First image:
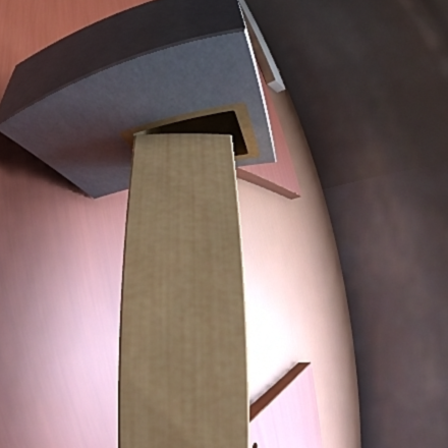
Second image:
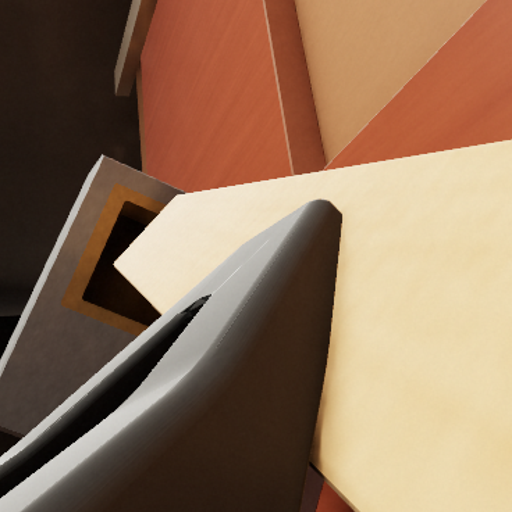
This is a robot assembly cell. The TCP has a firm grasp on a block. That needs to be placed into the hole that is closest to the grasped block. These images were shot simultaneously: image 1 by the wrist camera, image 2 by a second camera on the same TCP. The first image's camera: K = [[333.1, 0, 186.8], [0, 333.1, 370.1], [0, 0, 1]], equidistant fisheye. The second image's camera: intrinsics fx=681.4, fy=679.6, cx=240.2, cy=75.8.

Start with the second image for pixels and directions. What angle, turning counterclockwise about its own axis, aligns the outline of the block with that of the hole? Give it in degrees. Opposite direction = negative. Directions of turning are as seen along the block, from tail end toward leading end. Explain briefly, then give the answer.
Across its leading end, its midline runs from (161, 310) to (223, 238)
Matched to the hole, that would run from (174, 319) to (211, 230)
So it's rolled about 20° clockwise
Answer: 20
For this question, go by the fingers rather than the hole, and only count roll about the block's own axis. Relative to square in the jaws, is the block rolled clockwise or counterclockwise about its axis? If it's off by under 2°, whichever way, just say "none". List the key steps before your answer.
Across its leading end, its midline runs from (161, 310) to (223, 238)
Square in the fingers, that would run from (160, 310) to (224, 239)
So it's rolled about 1° counterclockwise
Answer: none
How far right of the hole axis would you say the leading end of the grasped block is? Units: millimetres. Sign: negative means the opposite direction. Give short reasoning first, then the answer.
Leading end at (193, 274), hole at (169, 275)
Gap along the axis ≈ 3.6 mm
Pushed straight in, it lands at (190, 274)
Its miss has a component of 20.7 px right
Scale that way ≈ 3.33 px/mm
Offset = 20.7 / 3.33 = 6.2 mm
Answer: 6.2
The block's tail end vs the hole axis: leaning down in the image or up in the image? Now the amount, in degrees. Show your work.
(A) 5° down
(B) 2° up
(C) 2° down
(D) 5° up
Leading end at (193, 274)
50 mm back along its center line: (234, 292)
If it were straight, that would be at (246, 272)
The difference has a component of 20.2 px down in the image
At about 4.69 px/mm, that's 20.2 / 4.69 = 4.3 mm
Its tail end leans asin(4.3 / 50) = 5° that way, so its leading end points up in the image
Answer: A
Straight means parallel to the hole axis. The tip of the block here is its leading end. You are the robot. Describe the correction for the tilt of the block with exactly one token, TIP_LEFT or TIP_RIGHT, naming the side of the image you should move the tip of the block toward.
TIP_LEFT
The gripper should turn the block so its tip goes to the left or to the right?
So the tip goes to the left.
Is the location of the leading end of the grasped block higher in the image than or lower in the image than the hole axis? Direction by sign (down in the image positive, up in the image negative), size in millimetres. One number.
-0.5
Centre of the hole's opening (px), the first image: (193, 142)
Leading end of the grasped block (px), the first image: (183, 154)
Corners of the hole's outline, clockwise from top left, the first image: (132, 134), (234, 110), (248, 154), (161, 170)
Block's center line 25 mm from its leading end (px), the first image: (183, 198)
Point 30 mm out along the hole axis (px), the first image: (195, 199)
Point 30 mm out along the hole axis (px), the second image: (194, 275)
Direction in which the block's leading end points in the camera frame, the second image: [-0.25, 0.19, 0.95]
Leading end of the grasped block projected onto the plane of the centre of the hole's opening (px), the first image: (182, 148)
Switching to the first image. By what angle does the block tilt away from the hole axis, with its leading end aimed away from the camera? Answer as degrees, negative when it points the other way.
6
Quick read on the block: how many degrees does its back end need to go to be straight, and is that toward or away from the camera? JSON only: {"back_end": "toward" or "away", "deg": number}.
{"back_end": "away", "deg": 6}
